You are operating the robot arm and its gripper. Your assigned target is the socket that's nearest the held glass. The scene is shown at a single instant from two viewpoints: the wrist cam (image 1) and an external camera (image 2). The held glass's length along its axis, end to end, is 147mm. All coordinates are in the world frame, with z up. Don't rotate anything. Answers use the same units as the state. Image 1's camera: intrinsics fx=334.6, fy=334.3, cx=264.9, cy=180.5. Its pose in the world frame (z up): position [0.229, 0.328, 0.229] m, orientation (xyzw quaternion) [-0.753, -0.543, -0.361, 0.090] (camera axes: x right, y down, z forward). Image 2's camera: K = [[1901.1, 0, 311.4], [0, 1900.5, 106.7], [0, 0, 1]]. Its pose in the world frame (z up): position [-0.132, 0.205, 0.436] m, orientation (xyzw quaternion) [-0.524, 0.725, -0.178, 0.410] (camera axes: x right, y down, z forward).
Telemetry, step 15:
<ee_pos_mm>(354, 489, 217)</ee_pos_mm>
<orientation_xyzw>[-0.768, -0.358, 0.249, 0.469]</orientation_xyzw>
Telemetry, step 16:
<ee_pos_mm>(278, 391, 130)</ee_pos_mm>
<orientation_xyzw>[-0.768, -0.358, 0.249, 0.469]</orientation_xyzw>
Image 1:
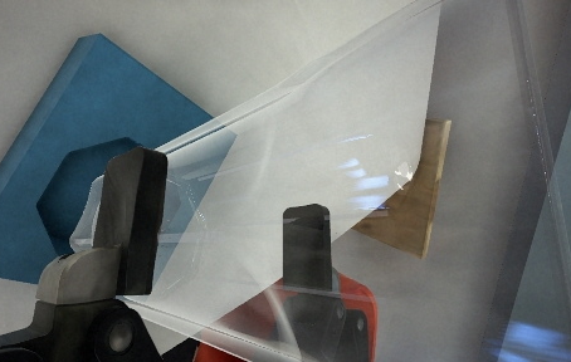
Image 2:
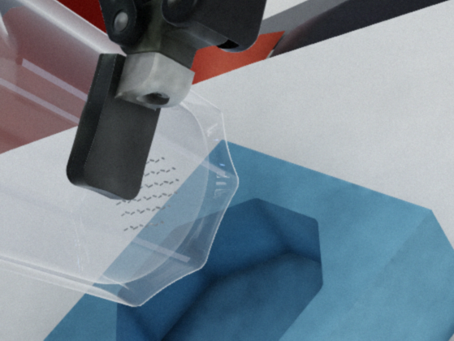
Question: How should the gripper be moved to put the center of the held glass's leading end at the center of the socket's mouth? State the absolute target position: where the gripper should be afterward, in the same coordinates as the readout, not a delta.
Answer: (278, 391, 85)
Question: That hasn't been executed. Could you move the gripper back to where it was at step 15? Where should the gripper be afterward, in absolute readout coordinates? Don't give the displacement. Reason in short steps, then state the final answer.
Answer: Now at (278, 391, 130)
Move by (76, 98, 87)
x: 278 + 76 = 354
y: 391 + 98 = 489
z: 130 + 87 = 217
Answer: (354, 489, 217)
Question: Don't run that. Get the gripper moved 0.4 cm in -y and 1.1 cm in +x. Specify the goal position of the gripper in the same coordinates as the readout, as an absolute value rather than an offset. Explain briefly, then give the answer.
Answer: Now at (278, 391, 130)
Move by (11, -4, 0)
x: 278 + 11 = 289
y: 391 - 4 = 387
z: 130 + 0 = 130
Answer: (289, 387, 130)
